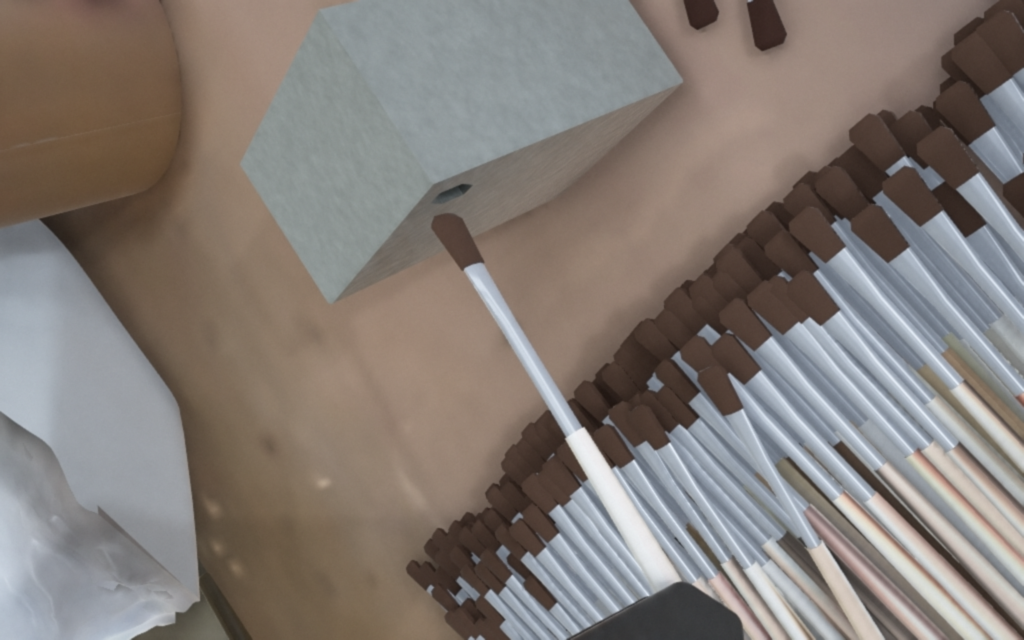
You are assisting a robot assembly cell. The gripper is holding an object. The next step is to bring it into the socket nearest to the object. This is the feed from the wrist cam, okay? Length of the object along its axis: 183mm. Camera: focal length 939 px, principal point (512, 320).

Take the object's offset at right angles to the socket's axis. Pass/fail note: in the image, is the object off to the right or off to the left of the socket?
Off to the left
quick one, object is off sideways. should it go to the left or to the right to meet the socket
to the right
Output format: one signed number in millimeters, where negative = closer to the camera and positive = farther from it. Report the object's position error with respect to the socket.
-9
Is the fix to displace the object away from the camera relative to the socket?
Yes
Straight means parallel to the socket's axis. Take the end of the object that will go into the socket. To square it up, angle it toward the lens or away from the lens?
Toward the lens
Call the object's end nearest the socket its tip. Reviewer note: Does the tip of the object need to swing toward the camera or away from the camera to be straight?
The tip needs to swing 7° toward the camera.
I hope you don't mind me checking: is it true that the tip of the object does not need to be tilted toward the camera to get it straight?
No
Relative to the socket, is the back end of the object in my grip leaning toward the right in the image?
No
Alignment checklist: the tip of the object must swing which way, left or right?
left
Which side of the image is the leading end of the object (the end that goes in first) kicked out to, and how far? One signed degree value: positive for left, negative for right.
-2°
